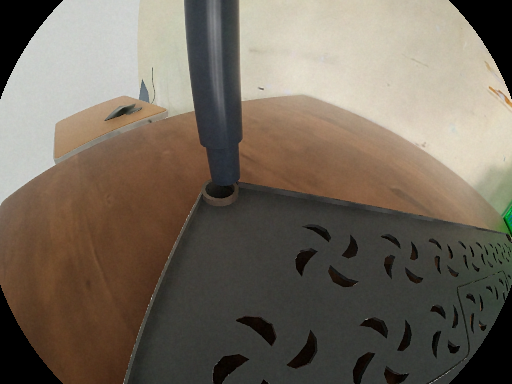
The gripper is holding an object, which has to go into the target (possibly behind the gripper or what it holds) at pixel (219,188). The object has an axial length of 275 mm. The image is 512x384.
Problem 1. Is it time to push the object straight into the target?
Not yet. Tilt the object's top 7° to the right and 2° further from the camera, pivoting on its lower end. Shift the object 3 mm to the left and 1 mm nearer to the camera. Then push it straight in.
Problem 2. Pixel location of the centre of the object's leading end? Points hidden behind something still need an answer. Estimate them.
(225, 175)
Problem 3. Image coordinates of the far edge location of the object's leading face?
(225, 167)
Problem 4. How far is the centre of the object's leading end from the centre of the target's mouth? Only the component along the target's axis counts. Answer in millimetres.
6 mm
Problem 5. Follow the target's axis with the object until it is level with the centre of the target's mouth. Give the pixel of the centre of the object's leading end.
(225, 187)
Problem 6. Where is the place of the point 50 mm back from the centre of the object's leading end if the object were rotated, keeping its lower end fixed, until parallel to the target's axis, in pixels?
(233, 48)
